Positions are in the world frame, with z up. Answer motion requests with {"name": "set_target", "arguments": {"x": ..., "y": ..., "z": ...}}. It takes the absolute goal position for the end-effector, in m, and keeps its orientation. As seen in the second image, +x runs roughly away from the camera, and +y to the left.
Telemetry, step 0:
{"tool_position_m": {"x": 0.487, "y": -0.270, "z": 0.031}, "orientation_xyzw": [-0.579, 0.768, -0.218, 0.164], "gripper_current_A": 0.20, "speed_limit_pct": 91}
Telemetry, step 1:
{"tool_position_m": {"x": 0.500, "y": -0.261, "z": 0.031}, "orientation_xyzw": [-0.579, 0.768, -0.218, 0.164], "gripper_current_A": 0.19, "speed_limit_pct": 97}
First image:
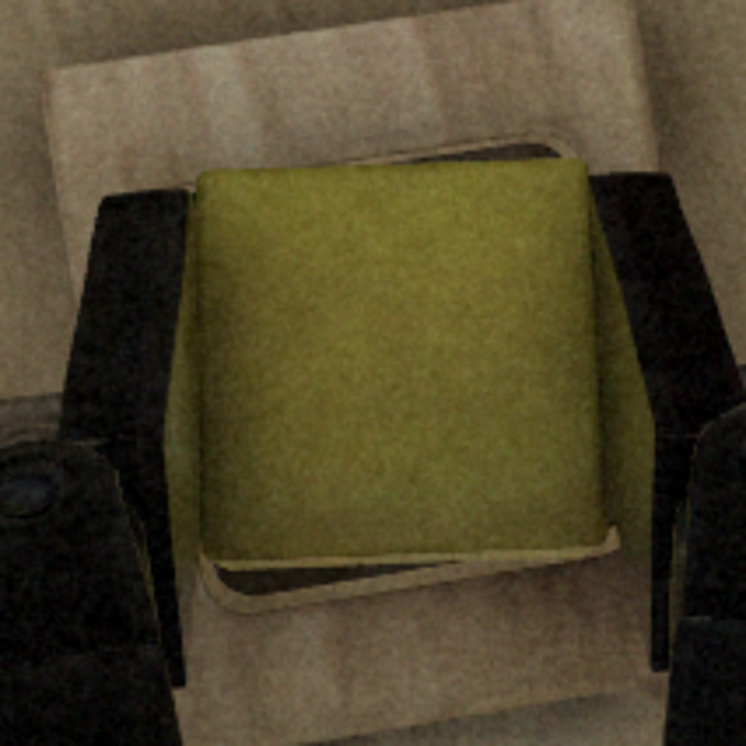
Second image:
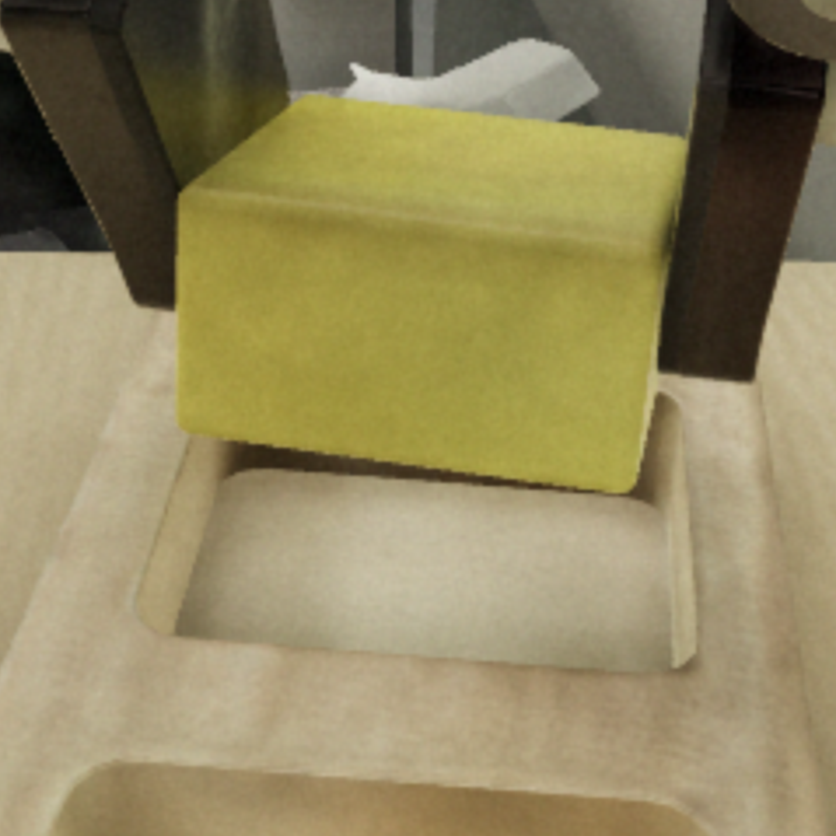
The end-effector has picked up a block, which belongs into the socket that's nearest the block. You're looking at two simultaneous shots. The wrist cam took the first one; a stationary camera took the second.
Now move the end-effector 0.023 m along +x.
{"name": "set_target", "arguments": {"x": 0.523, "y": -0.261, "z": 0.031}}
